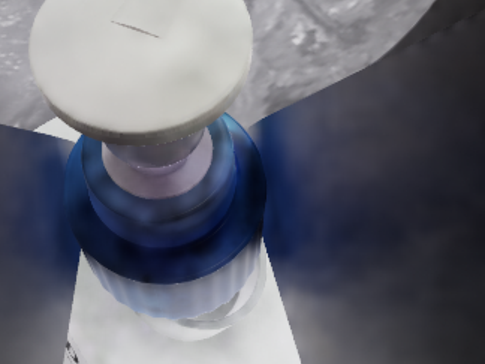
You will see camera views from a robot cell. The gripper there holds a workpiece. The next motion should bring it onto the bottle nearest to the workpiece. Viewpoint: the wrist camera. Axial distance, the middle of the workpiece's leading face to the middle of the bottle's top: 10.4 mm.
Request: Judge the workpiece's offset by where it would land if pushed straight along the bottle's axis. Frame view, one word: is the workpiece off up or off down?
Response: up

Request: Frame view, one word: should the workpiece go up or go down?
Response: down

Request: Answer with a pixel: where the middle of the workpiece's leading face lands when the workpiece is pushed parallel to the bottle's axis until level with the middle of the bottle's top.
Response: [159, 244]

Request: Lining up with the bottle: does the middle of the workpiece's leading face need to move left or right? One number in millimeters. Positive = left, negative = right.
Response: -7.3

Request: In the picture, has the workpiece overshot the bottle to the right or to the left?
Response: It has overshot to the left.

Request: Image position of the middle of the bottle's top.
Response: [198, 253]

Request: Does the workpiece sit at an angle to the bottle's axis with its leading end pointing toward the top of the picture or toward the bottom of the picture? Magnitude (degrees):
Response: 4.0° down

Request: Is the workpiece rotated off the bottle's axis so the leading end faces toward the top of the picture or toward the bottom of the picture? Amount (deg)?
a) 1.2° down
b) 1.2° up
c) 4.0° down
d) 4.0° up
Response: c

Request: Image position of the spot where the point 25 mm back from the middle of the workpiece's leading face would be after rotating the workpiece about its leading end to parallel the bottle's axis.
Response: [208, 177]

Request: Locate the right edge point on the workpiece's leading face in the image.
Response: [261, 222]

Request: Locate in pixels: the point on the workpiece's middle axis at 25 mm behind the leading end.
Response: [160, 166]

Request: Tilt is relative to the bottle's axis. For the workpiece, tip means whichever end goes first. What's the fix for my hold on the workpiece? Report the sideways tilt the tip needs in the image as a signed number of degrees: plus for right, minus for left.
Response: -15.0°

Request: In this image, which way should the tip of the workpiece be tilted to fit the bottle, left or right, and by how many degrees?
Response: Left, 15.0 degrees

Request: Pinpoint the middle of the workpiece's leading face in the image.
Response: [171, 228]
